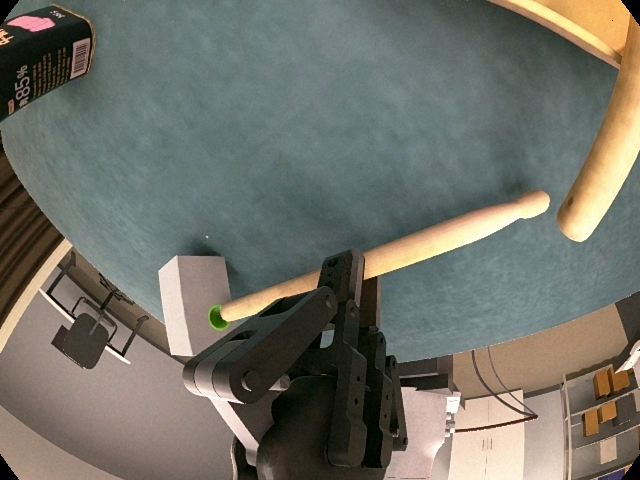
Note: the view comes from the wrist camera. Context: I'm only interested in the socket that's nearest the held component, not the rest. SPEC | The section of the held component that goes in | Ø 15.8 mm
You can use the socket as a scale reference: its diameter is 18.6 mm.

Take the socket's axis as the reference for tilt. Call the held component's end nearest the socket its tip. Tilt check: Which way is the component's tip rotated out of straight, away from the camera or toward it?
The tip is rotated 8.4° toward the camera.
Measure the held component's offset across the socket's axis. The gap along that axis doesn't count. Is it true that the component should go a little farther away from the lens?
No
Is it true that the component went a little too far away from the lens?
Yes
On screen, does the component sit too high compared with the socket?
Yes
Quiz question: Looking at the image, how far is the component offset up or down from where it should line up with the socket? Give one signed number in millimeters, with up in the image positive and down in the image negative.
+2.4 mm
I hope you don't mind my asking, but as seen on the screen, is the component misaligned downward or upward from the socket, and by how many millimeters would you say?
Upward, 2.4 mm
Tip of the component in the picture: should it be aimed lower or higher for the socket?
higher
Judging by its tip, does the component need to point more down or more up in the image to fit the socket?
up
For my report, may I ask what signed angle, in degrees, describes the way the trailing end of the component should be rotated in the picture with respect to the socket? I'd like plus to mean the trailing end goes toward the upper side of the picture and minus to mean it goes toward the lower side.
-1.6°
